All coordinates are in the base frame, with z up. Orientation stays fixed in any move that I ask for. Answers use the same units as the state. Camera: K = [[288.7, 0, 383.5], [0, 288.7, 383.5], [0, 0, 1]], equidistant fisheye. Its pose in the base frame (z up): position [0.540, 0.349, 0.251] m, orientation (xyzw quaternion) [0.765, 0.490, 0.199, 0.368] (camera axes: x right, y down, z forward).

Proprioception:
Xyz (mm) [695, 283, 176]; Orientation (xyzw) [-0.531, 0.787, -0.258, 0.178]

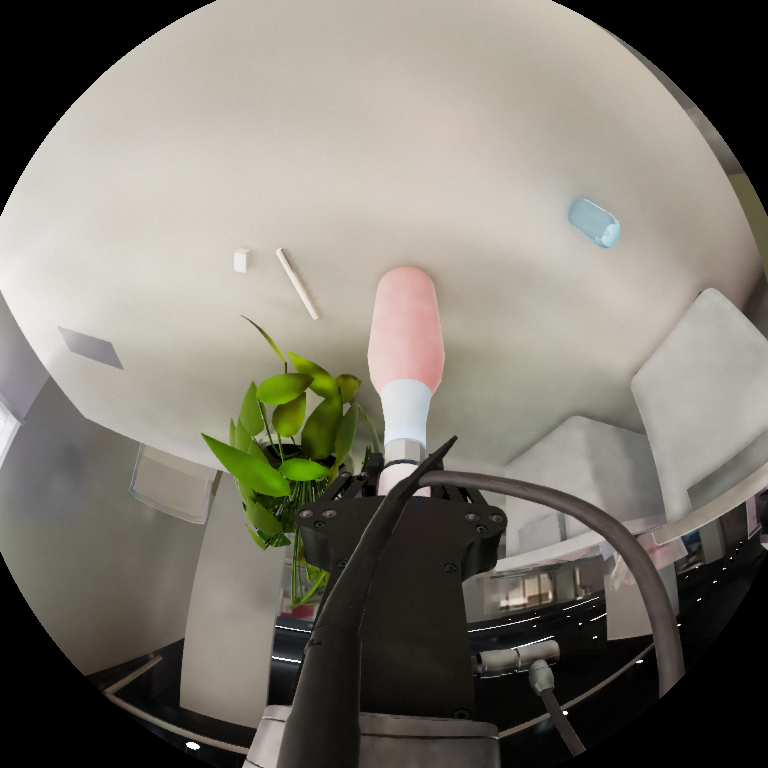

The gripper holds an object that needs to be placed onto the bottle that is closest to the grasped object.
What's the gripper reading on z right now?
176
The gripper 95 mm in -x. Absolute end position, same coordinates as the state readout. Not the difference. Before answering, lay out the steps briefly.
Now at [695, 283, 176]
Move by [-95, 0, 0]
x: 695 - 95 = 600
y: 283 + 0 = 283
z: 176 + 0 = 176
So: [600, 283, 176]
